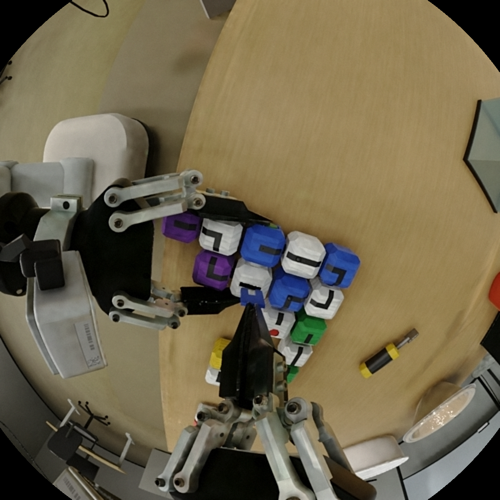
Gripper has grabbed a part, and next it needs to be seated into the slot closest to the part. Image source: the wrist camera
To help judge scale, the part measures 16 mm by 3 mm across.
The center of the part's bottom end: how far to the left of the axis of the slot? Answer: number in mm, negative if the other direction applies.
-0.9

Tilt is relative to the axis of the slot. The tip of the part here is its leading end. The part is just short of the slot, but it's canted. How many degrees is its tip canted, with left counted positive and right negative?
+7.3°
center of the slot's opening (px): (250, 287)
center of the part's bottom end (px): (251, 289)
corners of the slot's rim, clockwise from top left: (240, 281), (261, 287), (260, 292), (238, 286)
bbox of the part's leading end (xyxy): [240, 286, 261, 291]
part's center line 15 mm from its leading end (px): (252, 299)
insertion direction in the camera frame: [0.07, -0.32, 0.94]
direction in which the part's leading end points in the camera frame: [-0.06, -0.31, 0.95]
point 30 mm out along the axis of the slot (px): (246, 309)
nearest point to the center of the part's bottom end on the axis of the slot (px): (249, 289)
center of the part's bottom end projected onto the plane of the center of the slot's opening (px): (251, 287)
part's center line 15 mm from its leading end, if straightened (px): (249, 300)
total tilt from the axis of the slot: 7.5°
